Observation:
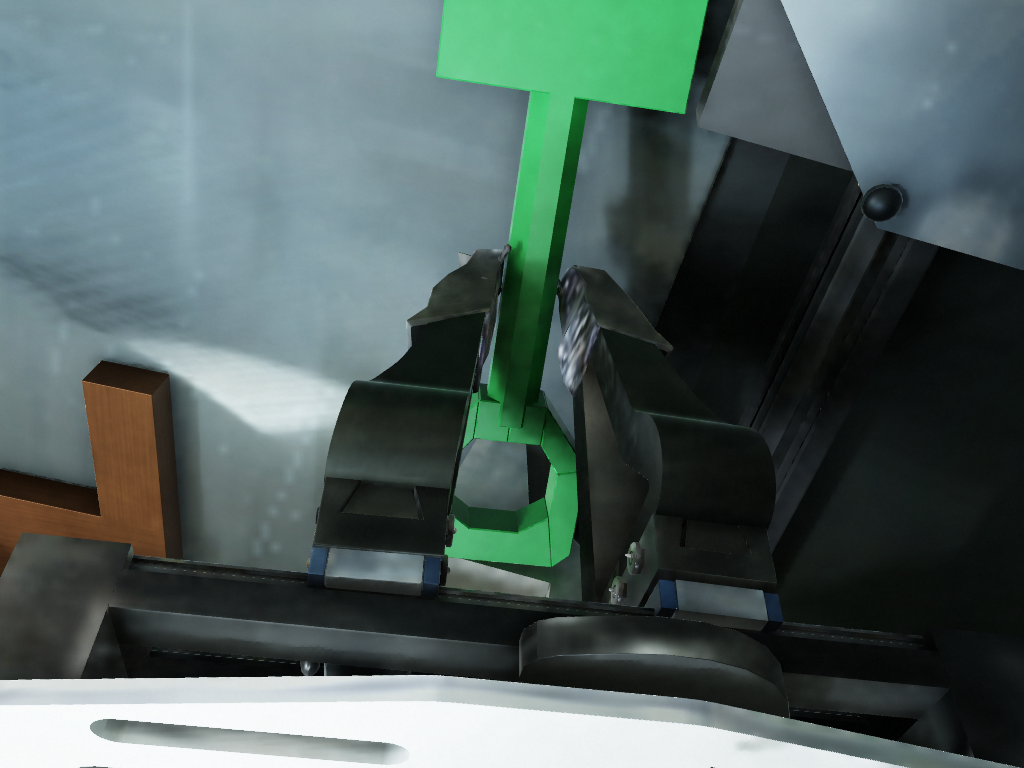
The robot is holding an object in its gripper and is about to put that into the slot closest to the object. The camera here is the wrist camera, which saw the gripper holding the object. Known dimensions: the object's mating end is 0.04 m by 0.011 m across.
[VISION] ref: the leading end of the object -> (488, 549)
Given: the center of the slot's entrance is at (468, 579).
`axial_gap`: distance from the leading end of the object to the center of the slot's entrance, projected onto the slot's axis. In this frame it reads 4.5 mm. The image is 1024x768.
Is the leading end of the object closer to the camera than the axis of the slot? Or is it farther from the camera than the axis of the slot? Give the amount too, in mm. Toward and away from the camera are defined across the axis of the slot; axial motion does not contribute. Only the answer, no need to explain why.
7.4 mm farther
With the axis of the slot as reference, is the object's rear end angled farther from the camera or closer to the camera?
Farther
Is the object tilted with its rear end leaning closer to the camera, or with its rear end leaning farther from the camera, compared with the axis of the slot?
Farther
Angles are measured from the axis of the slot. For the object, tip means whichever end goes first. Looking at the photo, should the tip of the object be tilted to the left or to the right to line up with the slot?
To the left.
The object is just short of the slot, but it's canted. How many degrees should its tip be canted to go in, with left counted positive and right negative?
+6.9°
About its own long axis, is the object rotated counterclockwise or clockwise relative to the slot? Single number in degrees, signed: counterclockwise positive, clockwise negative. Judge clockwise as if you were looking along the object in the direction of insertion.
8.9
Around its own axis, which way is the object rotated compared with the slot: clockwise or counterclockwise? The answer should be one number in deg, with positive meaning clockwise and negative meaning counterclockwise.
-8.9
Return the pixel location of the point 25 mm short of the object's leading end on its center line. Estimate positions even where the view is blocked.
(501, 462)
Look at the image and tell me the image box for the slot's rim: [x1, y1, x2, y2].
[381, 540, 550, 620]
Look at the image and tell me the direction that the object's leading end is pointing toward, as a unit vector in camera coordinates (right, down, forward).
[-0.14, 0.92, 0.36]
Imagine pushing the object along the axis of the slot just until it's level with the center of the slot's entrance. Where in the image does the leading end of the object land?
(484, 561)
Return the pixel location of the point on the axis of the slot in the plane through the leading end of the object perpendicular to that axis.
(471, 567)
